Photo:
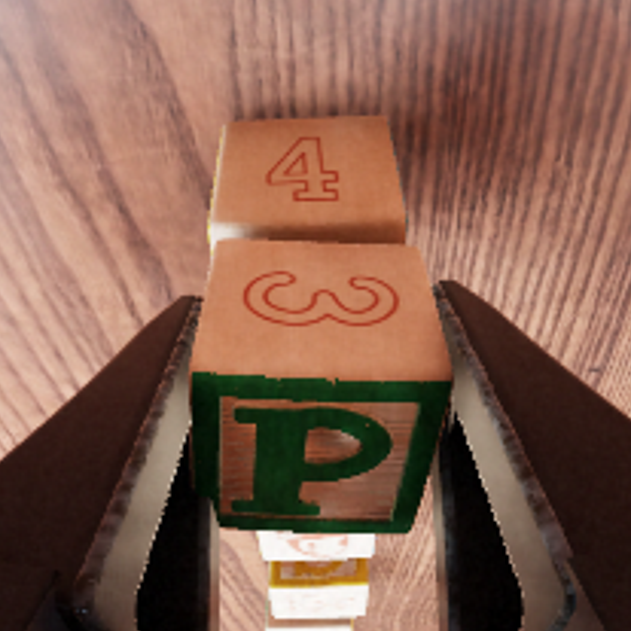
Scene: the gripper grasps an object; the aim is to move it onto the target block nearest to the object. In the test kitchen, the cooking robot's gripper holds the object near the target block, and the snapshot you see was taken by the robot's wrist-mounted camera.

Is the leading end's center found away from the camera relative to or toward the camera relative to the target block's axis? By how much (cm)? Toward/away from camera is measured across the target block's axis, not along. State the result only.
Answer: 0.04 cm away
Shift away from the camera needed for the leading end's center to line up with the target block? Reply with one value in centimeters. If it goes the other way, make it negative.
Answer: -0.04
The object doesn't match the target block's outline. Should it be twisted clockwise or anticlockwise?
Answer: anticlockwise
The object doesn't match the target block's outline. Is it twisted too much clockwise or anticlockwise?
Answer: clockwise
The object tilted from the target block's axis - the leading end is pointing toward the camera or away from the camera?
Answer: Away
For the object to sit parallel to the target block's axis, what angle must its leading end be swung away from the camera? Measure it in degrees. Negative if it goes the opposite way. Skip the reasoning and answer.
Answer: -11
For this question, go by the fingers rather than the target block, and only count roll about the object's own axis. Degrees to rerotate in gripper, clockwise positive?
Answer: -6°
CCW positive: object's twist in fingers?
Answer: -6°
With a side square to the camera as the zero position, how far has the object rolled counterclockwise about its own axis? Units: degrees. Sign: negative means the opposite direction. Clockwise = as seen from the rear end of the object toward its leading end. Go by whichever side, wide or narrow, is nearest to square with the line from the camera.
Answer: -5
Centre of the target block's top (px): [310, 296]
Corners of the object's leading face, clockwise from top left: [214, 233], [421, 241], [394, 394], [214, 387]
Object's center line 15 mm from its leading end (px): [312, 387]
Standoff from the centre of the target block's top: 0.51 cm
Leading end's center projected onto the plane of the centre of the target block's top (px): [311, 297]
